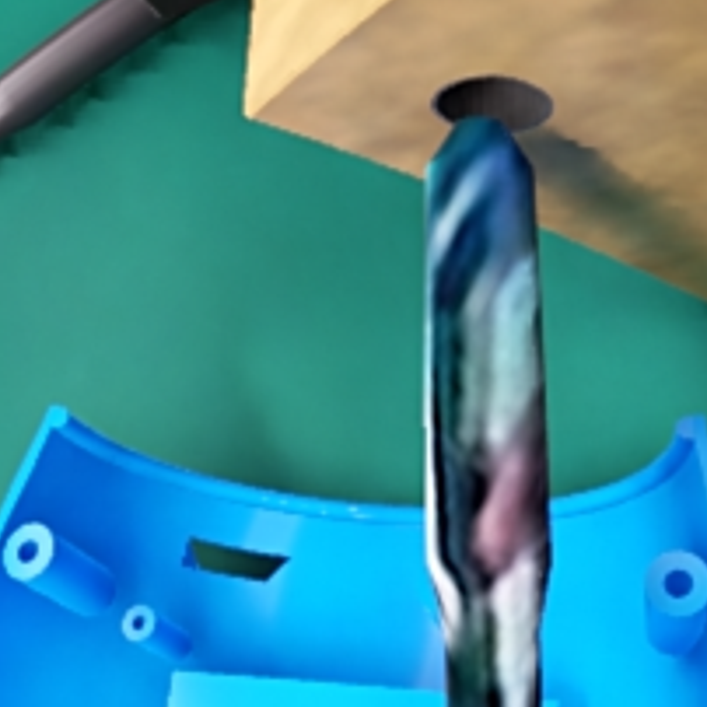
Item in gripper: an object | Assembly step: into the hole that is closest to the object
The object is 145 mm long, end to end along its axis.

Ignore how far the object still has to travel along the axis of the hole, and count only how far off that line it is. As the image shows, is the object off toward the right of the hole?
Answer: No

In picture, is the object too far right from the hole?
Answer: No

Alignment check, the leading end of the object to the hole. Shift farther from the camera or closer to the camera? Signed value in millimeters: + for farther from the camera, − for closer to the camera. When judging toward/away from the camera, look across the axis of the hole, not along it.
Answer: 0.4

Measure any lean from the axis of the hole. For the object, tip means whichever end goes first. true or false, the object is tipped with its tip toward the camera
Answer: true

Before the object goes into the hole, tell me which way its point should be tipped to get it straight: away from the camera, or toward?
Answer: Away

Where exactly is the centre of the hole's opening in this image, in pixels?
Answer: (492, 105)

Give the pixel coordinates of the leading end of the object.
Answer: (480, 126)

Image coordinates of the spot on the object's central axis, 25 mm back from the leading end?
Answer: (484, 326)

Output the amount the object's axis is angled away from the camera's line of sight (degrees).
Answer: 60

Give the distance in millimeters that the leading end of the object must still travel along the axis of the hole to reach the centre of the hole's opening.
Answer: 3.2 mm

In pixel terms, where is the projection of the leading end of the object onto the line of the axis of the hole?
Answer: (493, 127)

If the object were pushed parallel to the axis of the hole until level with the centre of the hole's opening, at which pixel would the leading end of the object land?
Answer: (479, 104)

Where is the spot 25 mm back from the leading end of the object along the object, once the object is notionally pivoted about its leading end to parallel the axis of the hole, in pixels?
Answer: (485, 320)
